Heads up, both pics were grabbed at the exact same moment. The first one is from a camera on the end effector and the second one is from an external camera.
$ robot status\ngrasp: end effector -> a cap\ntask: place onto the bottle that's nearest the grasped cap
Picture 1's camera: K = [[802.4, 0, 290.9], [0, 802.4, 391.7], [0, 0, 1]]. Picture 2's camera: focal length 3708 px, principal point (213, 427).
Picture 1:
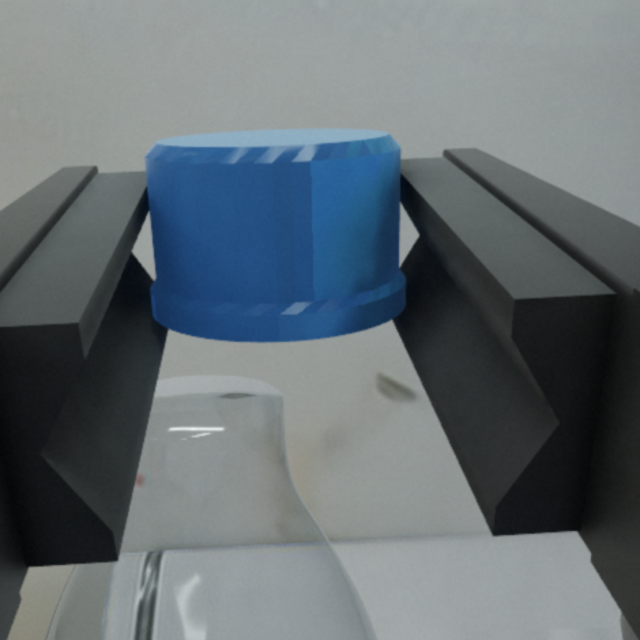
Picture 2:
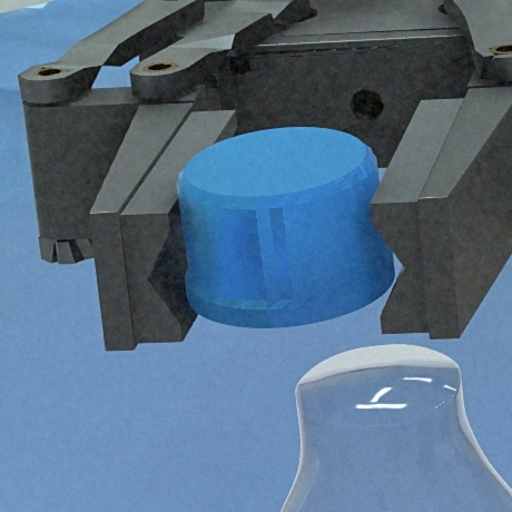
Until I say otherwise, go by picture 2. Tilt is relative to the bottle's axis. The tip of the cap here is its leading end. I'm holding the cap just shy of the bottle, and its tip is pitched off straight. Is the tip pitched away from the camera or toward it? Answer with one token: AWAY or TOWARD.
TOWARD
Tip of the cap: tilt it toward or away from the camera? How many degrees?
Away, 3°
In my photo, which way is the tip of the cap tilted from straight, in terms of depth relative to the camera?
Toward the camera
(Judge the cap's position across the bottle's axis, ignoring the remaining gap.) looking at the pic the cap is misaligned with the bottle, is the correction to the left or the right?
to the right
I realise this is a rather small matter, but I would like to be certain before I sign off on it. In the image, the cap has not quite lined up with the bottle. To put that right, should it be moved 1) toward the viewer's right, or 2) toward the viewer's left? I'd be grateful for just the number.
1
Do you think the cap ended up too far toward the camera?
No
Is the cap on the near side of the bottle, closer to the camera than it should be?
No
